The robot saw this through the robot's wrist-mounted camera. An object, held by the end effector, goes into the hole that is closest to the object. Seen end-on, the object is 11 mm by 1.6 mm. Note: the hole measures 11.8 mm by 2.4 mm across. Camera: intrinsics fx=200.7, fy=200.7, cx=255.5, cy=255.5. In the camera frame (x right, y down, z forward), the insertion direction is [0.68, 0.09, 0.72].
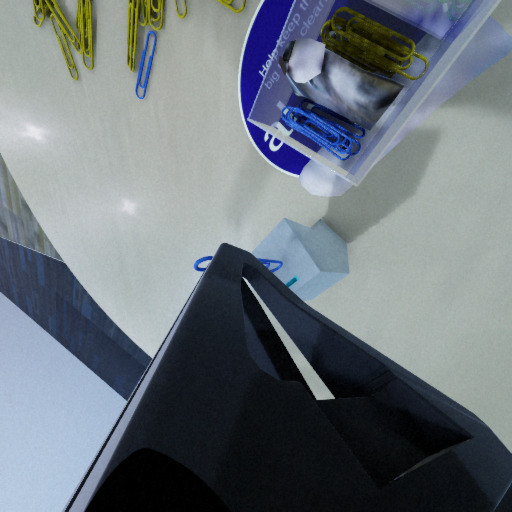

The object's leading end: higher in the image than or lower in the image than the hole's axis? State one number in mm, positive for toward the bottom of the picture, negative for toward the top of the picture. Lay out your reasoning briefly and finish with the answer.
Leading end at [279, 267], hole at [288, 284]
Gap along the axis ≈ 2.6 mm
Pushed straight in, it lands at [282, 267]
Its miss has a component of 16.8 px toward the top of the picture
Scale that way ≈ 1.85 px/mm
Offset = 16.8 / 1.85 = 9.1 mm
Answer: -9.1
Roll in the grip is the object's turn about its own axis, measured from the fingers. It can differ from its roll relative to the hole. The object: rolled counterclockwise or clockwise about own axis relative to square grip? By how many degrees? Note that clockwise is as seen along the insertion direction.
12° clockwise
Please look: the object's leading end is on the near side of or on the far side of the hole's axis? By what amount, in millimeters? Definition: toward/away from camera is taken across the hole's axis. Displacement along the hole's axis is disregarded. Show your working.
Leading end at [279, 267], hole at [288, 284]
Gap along the axis ≈ 2.6 mm
Pushed straight in, it lands at [282, 267]
Its miss has a component of 6.5 px to the far side
Scale that way ≈ 1.53 px/mm
Offset = 6.5 / 1.53 = 4.2 mm
Answer: 4.2 mm to the far side
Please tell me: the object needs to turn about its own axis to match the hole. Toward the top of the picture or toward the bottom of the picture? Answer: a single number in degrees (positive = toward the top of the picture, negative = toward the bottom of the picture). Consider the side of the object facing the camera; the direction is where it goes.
+3
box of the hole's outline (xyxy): [280, 277, 296, 291]
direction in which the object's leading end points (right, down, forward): [0.68, 0.08, 0.73]
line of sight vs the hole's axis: 34°
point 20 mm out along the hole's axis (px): [264, 285]
